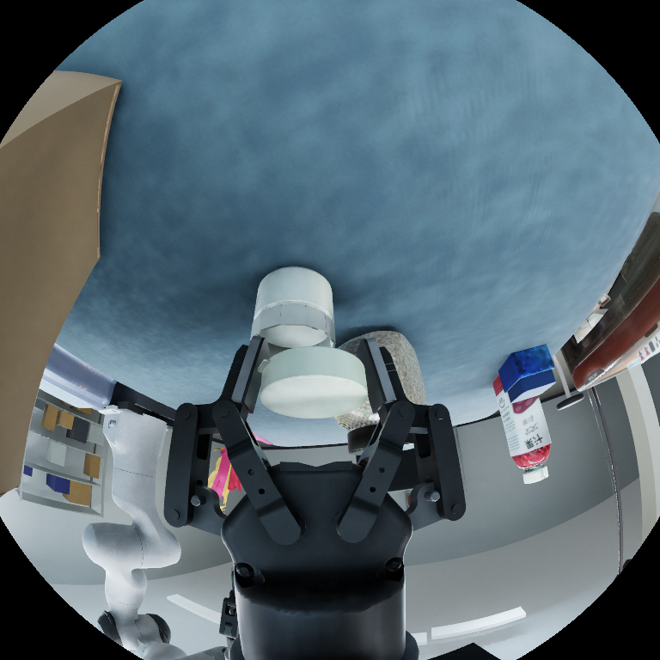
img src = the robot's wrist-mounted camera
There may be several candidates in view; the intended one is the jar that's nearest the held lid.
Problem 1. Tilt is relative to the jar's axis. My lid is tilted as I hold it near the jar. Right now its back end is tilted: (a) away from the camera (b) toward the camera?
b
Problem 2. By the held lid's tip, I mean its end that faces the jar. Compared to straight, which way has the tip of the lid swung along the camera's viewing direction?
Away from the camera
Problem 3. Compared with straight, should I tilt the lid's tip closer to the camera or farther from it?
Closer to the camera.
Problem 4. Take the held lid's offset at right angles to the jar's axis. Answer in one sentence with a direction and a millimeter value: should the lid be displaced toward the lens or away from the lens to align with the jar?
It should be displaced 11.6 mm away from the lens.
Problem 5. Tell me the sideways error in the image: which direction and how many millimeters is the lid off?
Right, 11.7 mm
